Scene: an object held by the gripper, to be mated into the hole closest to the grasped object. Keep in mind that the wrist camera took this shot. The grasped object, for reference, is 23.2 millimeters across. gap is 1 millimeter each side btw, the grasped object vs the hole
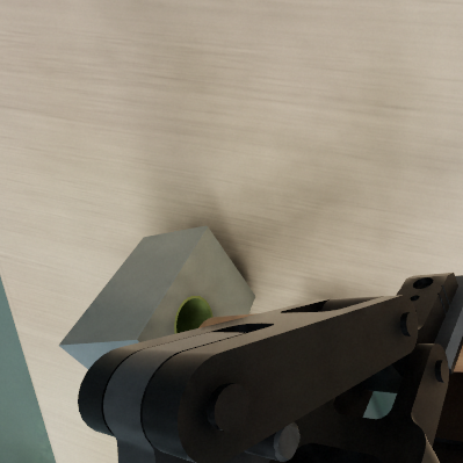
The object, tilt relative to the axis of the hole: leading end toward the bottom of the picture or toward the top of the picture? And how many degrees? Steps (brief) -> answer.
Leading end at (212, 341)
10 mm back along its center line: (226, 341)
If it were straight, that would be at (229, 340)
The difference has a component of 0.4 px toward the bottom of the picture
At about 2.18 px/mm, that's 0.4 / 2.18 = 0.2 mm
Its back end leans asin(0.2 / 10) = 1° that way, so its leading end points toward the top of the picture
Final answer: 1 degree up
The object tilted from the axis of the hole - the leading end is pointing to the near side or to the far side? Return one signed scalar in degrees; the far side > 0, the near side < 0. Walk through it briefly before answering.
Leading end at (212, 341)
10 mm back along its center line: (226, 341)
If it were straight, that would be at (229, 340)
The difference has a component of 2.7 px to the near side
At about 1.27 px/mm, that's 2.7 / 1.27 = 2.1 mm
Its back end leans asin(2.1 / 10) = 12° that way, so its leading end points to the far side
Final answer: 12
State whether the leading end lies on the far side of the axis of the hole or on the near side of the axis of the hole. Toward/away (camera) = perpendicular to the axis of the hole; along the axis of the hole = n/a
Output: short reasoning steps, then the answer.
Leading end at (212, 341), hole at (195, 324)
Gap along the axis ≈ 6.3 mm
Pushed straight in, it lands at (202, 342)
Its miss has a component of 7.7 px to the far side
Scale that way ≈ 1.37 px/mm
Offset = 7.7 / 1.37 = 5.6 mm
Final answer: Far side
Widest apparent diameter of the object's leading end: 50 px
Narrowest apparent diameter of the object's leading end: 37 px
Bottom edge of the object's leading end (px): (212, 366)
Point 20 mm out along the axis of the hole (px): (229, 321)
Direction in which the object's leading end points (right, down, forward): [-0.83, 0.20, 0.52]
